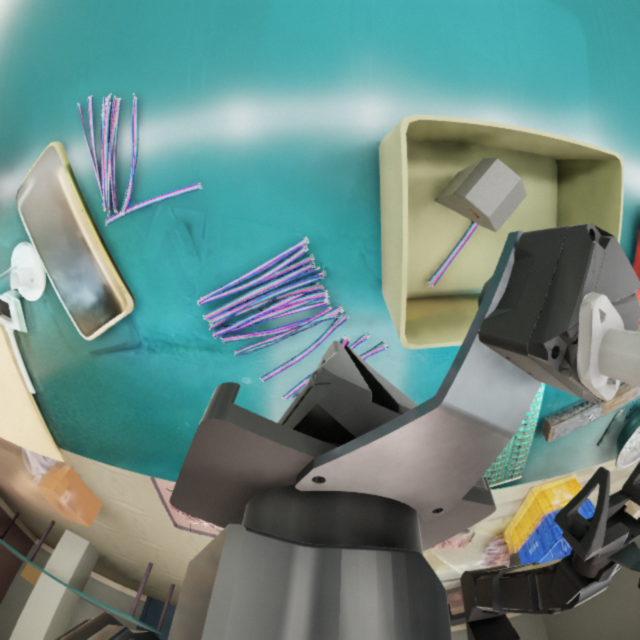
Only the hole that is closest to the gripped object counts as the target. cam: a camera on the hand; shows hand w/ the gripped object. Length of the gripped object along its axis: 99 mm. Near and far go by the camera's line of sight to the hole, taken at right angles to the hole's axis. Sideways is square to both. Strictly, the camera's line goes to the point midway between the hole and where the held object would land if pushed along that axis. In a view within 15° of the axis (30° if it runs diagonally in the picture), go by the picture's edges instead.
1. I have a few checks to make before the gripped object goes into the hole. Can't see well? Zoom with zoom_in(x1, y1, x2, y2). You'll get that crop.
zoom_in(300, 200, 530, 430)
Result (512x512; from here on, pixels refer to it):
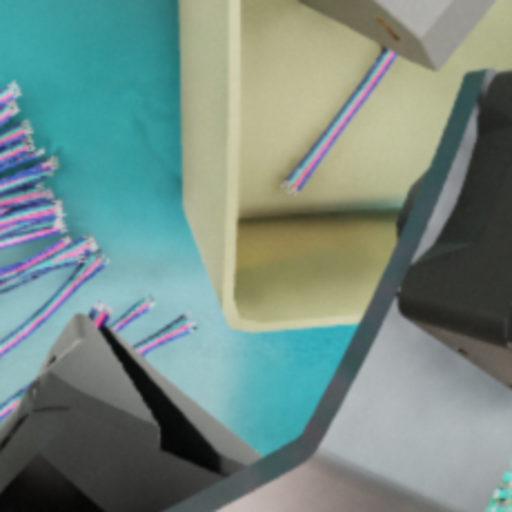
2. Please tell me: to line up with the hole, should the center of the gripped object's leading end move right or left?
right
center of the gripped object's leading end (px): (105, 304)
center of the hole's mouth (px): (388, 29)
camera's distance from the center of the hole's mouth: 17.4 cm
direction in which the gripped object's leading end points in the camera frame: [0.50, -0.84, -0.21]
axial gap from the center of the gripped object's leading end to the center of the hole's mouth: 96.1 mm
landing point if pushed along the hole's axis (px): (370, 4)
